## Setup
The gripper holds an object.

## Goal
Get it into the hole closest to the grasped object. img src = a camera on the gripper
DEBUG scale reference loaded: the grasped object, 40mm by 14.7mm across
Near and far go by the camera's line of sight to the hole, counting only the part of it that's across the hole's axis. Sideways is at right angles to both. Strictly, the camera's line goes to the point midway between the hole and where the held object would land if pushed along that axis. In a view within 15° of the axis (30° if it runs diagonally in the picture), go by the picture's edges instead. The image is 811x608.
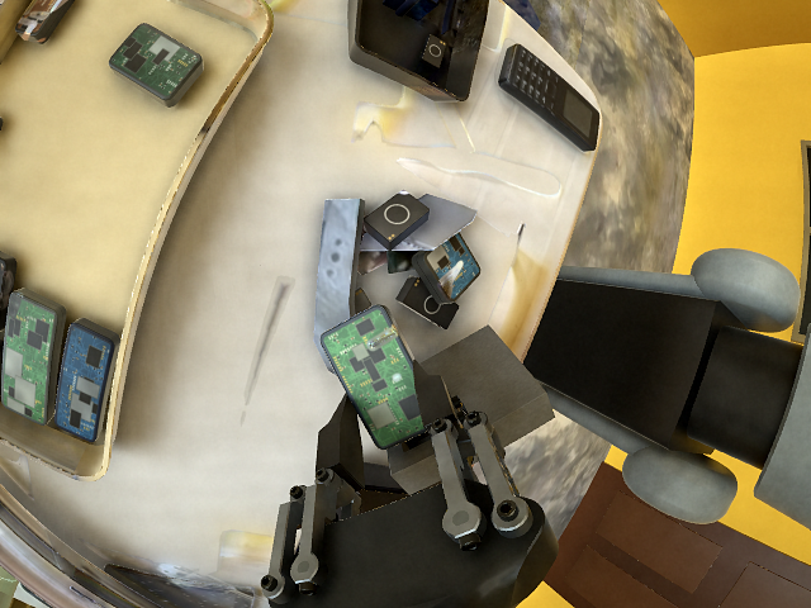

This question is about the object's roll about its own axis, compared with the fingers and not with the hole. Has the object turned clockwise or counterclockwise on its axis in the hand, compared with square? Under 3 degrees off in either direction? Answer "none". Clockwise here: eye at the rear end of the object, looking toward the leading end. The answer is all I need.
none
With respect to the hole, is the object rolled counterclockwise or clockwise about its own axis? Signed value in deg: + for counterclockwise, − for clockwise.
-2
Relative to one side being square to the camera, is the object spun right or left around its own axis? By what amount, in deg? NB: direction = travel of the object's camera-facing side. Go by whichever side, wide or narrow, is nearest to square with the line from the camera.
13 degrees left
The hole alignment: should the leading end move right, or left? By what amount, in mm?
11.7 mm right
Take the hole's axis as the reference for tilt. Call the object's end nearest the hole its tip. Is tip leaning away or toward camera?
toward
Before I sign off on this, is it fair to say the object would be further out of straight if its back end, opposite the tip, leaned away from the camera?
Yes
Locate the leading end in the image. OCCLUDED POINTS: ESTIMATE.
[412, 434]
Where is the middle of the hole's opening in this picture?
[433, 426]
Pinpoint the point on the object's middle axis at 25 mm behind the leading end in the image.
[391, 395]
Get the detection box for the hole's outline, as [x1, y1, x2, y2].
[399, 401, 470, 452]
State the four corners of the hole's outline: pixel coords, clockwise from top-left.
[399, 434], [462, 401], [470, 418], [403, 452]
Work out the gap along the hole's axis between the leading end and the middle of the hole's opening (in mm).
4.0
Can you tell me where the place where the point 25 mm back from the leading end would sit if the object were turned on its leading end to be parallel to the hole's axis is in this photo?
[390, 405]
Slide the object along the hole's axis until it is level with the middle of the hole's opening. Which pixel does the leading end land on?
[416, 439]
